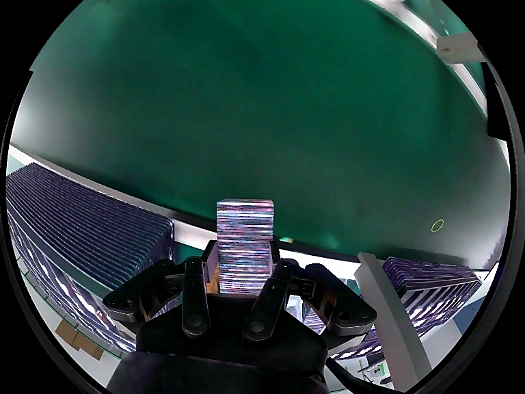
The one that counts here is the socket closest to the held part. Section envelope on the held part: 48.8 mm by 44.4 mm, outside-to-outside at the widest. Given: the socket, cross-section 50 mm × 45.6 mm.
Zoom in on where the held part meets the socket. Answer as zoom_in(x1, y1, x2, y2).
zoom_in(140, 140, 350, 350)
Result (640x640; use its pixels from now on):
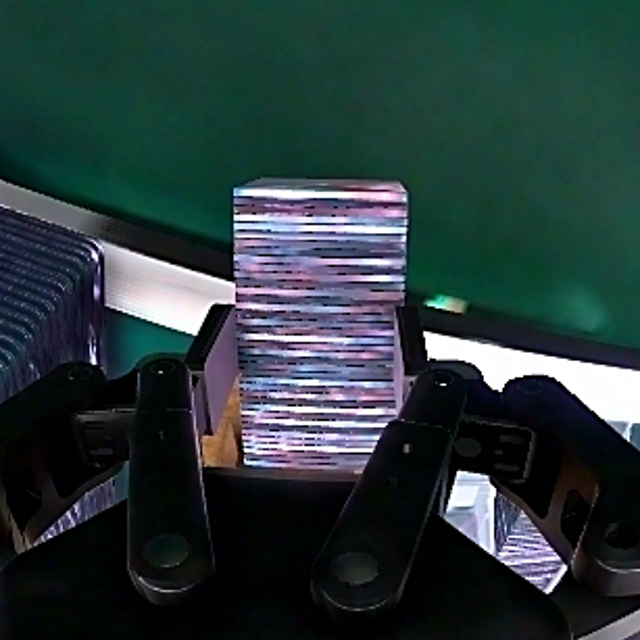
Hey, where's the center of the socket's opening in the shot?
x=286, y=470
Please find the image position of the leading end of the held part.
x=324, y=435
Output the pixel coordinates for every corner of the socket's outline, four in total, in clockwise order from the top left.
x=231, y=419, x=356, y=428, x=352, y=526, x=207, y=514
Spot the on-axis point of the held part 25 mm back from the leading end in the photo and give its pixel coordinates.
x=323, y=372
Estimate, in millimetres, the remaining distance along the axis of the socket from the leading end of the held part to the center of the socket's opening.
17 mm
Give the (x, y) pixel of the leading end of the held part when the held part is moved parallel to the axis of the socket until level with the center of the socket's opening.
x=325, y=463
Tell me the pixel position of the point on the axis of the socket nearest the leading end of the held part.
x=282, y=443
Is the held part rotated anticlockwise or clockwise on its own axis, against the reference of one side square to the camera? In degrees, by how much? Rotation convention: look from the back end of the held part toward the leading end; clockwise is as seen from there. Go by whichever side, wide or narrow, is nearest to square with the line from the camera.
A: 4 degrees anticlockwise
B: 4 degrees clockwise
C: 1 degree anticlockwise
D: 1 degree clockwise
B
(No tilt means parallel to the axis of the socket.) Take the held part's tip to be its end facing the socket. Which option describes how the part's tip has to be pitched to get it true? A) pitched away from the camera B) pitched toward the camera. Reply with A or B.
A
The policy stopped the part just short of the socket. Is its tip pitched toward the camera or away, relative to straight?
Its tip is pitched toward the camera.
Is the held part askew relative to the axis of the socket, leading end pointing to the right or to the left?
left
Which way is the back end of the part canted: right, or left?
It's canted right.
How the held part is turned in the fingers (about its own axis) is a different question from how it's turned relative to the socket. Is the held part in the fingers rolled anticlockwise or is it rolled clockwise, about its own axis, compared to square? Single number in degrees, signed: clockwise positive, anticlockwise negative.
0
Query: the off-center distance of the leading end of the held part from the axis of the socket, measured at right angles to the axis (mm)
15
